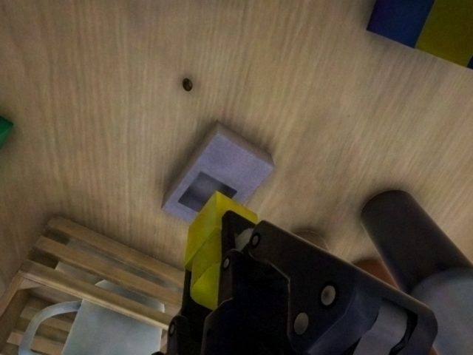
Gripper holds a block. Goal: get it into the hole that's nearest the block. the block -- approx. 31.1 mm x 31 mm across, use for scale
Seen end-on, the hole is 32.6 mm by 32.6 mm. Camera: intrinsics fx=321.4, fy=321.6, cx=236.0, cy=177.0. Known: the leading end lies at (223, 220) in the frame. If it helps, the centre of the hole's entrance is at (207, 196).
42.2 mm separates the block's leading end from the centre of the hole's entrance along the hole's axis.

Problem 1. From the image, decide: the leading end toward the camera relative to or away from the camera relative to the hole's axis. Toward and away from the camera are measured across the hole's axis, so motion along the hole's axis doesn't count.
toward
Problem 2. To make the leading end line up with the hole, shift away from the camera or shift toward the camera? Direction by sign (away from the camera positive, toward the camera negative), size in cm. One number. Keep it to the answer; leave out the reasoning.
+1.14
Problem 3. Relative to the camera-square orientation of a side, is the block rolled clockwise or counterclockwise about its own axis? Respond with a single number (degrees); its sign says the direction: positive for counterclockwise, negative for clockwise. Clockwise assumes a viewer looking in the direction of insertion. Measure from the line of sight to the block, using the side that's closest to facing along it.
-35.8
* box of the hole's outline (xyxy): [177, 170, 237, 219]
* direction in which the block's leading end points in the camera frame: [-0.06, -0.43, 0.90]
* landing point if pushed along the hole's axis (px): (221, 183)
